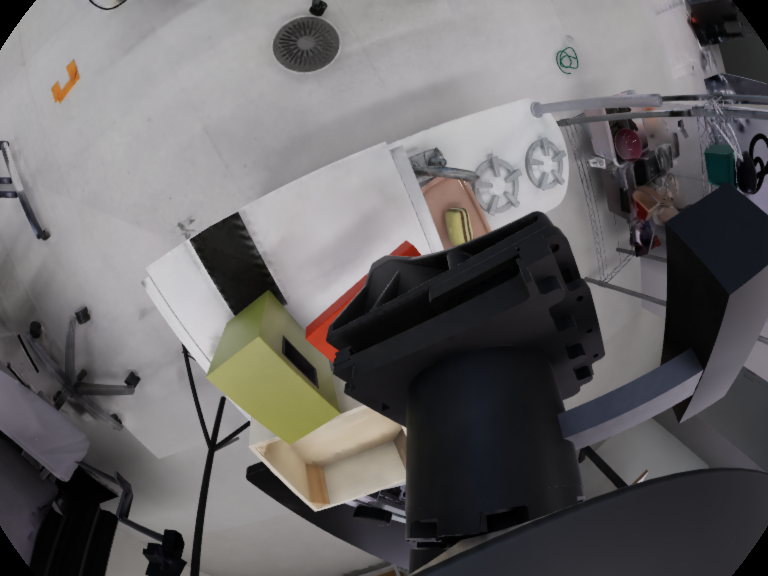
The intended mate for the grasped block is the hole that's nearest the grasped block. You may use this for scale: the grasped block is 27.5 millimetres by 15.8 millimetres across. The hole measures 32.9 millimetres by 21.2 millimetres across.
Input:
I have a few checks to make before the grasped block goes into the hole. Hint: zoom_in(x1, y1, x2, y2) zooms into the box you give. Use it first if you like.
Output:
zoom_in(250, 310, 360, 420)
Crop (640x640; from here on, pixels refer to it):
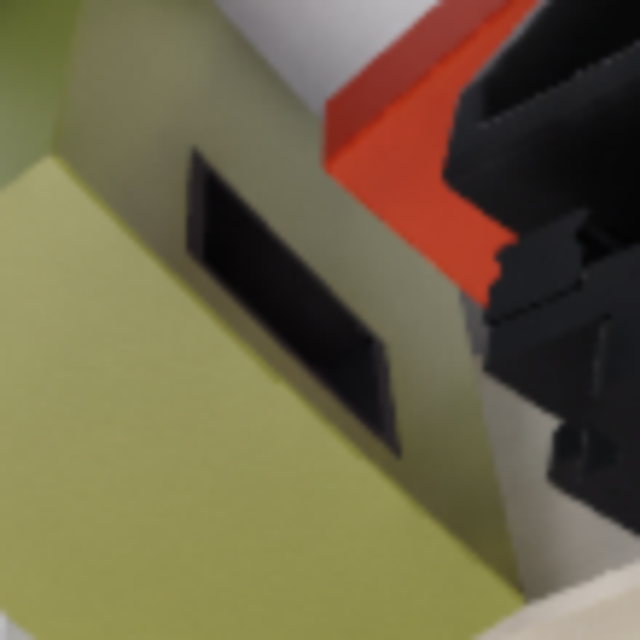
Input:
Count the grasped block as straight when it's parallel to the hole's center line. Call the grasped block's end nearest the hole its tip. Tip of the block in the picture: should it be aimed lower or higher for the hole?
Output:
higher
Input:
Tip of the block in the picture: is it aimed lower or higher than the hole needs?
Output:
lower
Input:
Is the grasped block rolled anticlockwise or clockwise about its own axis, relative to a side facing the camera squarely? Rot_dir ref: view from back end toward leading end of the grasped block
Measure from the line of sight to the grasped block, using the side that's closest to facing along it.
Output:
Anticlockwise
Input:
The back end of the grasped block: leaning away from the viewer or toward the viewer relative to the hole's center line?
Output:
Toward
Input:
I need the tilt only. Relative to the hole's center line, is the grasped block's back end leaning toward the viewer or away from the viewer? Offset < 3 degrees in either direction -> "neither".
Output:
Toward
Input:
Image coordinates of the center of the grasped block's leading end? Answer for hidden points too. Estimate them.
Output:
(403, 208)
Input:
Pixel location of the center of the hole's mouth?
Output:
(293, 302)
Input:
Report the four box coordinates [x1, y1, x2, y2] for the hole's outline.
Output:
[203, 168, 384, 436]
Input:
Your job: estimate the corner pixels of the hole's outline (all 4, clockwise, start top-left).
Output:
(206, 168), (372, 337), (384, 436), (203, 260)
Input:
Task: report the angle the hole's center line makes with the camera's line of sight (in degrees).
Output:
70 degrees
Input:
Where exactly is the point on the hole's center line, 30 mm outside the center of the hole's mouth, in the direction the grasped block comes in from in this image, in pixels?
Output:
(489, 165)
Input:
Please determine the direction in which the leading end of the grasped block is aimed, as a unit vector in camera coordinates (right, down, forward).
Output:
[-0.76, 0.65, 0.07]
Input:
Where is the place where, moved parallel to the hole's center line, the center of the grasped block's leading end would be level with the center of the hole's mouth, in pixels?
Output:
(278, 296)
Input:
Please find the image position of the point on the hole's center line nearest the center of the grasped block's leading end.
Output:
(417, 215)
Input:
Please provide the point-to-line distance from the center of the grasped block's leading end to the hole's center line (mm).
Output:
3.7 mm
